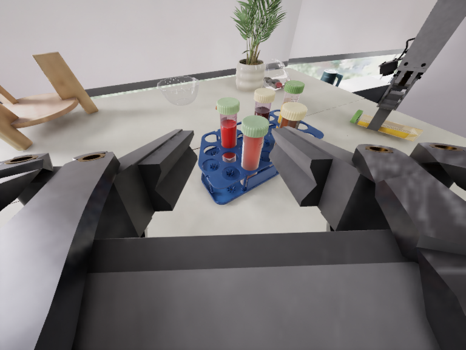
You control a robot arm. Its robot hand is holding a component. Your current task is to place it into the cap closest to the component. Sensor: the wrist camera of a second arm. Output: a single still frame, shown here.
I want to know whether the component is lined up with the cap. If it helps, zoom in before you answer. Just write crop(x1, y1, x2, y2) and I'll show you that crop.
crop(340, 70, 440, 170)
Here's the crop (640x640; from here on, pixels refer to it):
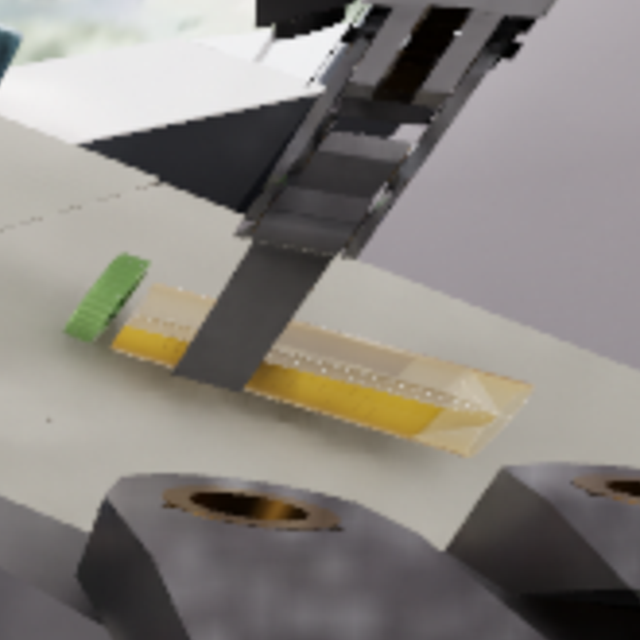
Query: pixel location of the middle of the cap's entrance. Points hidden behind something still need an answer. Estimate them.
(121,304)
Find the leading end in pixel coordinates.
(131,316)
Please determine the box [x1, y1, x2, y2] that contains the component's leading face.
[110, 281, 154, 348]
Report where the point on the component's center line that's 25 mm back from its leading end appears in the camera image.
(202,335)
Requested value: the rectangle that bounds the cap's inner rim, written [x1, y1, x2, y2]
[96, 269, 147, 337]
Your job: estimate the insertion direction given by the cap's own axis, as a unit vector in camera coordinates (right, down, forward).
[-0.69, -0.57, 0.45]
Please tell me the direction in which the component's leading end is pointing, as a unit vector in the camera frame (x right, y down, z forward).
[-0.70, -0.51, 0.50]
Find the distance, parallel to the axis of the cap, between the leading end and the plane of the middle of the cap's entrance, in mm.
5.9 mm
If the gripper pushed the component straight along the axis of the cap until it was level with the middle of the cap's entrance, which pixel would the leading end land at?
(116,310)
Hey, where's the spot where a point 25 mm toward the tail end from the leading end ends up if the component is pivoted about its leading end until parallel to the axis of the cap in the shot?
(198,340)
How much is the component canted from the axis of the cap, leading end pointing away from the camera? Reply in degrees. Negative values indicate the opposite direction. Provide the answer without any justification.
+1
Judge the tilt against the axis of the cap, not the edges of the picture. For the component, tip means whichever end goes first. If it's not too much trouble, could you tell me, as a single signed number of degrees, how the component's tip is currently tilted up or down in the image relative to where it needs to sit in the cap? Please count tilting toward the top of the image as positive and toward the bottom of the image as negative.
-4°
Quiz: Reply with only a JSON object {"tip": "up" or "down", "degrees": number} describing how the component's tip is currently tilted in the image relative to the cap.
{"tip": "down", "degrees": 4}
